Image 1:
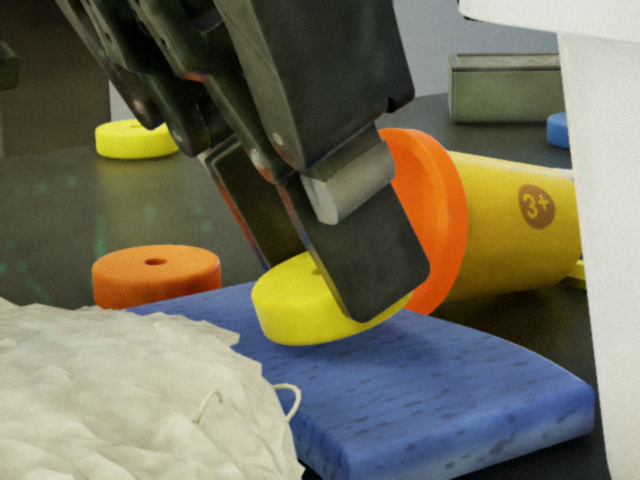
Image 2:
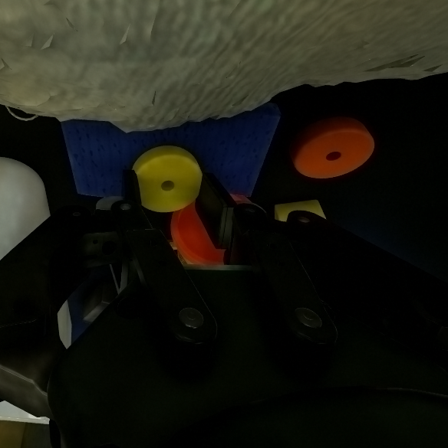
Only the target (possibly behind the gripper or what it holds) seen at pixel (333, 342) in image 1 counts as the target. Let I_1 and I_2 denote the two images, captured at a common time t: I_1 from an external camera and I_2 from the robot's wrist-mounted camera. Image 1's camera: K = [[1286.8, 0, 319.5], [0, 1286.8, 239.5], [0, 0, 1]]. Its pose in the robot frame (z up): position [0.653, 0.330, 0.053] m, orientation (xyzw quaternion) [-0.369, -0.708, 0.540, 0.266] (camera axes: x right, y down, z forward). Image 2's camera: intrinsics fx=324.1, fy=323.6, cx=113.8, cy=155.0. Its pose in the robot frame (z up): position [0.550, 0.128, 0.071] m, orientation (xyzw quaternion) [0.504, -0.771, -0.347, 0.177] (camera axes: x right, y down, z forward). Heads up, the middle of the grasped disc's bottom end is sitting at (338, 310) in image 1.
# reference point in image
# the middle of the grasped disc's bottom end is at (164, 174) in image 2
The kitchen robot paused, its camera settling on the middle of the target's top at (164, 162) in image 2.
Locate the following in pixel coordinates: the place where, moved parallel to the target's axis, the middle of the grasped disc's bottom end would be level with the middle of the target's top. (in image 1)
(339, 340)
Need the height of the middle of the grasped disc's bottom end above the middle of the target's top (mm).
7 mm
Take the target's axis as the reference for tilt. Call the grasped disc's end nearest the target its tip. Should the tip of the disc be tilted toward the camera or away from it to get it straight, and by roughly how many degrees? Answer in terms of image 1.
Toward the camera, 2.1°
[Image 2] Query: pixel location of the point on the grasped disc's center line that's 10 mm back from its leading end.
(167, 185)
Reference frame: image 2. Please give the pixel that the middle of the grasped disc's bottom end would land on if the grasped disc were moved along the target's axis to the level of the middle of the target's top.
(164, 164)
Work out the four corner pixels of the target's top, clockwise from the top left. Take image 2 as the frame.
(53, 119), (284, 108), (255, 198), (79, 199)
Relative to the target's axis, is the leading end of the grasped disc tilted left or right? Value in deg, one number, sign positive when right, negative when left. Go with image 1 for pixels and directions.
15.6
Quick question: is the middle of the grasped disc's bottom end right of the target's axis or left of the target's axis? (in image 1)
right
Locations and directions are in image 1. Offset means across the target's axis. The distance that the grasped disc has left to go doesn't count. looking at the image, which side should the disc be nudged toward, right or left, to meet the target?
left
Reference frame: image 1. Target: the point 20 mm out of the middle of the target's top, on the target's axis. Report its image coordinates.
(332, 259)
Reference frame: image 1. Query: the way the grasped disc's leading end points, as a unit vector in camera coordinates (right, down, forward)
[0.29, 0.91, 0.30]
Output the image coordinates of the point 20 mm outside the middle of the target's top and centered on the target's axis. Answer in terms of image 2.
(165, 190)
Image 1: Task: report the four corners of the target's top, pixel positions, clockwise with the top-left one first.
(100, 311), (317, 262), (609, 377), (359, 462)
